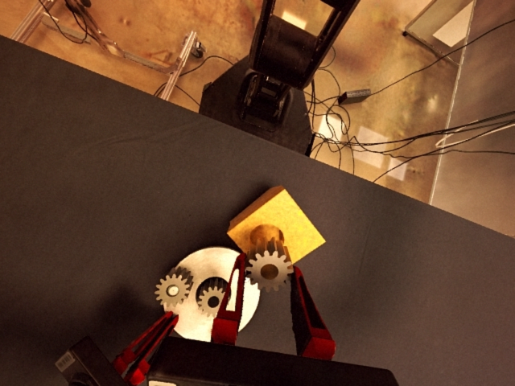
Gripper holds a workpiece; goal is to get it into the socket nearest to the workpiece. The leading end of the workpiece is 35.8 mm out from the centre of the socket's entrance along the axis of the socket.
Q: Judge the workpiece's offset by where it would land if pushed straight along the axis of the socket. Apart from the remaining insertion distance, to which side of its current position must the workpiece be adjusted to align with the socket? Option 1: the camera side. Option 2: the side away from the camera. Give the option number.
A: 2
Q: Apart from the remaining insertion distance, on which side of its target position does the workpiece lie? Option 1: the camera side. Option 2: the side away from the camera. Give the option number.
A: 1
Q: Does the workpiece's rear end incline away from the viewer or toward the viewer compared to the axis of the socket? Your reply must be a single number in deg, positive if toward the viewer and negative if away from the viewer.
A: -1
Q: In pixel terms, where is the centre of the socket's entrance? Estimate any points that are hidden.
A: (266, 240)
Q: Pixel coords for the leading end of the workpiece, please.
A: (267, 255)
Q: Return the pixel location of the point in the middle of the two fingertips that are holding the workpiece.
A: (268, 260)
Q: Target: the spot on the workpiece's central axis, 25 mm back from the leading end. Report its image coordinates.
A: (269, 271)
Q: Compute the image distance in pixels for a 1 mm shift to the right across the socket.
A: 0.8
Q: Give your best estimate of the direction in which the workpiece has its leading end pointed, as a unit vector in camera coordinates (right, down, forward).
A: [0.01, -0.22, 0.98]
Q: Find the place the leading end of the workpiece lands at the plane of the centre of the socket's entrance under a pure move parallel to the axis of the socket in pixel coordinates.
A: (266, 238)
